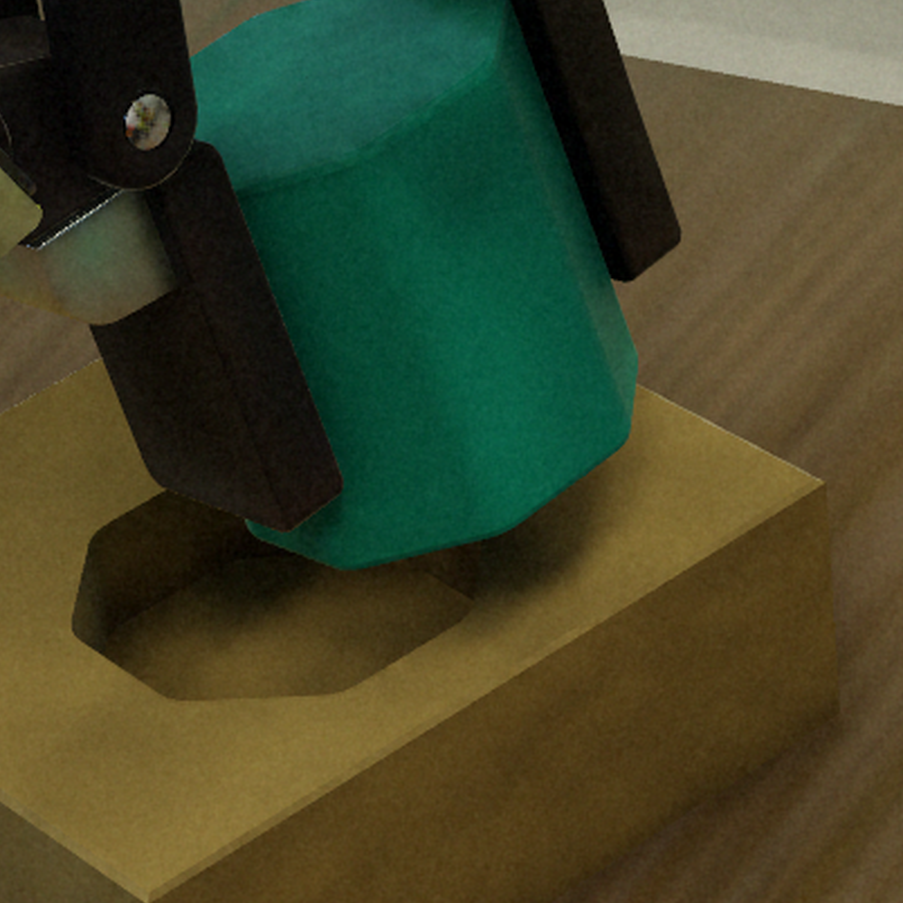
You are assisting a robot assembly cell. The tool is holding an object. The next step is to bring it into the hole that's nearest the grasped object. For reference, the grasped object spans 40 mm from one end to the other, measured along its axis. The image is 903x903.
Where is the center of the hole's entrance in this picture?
(277, 572)

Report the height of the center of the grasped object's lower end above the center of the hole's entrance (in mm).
10.0

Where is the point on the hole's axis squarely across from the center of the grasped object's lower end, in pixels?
(265, 486)

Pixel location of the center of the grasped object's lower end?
(445, 448)

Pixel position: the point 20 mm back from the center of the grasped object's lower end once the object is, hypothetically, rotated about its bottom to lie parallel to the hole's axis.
(424, 267)

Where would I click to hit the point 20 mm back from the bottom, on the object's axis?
(377, 267)

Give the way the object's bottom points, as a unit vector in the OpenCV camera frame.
[0.34, 0.81, 0.48]

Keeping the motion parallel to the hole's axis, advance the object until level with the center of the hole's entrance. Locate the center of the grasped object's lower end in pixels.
(456, 534)

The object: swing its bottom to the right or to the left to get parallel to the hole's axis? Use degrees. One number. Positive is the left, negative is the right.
+12

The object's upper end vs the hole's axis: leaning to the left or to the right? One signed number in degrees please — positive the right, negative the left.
-12

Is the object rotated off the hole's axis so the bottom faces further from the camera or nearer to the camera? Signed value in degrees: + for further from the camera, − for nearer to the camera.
-6

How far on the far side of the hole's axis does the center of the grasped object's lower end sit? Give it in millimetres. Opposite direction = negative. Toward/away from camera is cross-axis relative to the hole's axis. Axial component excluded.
+2.3
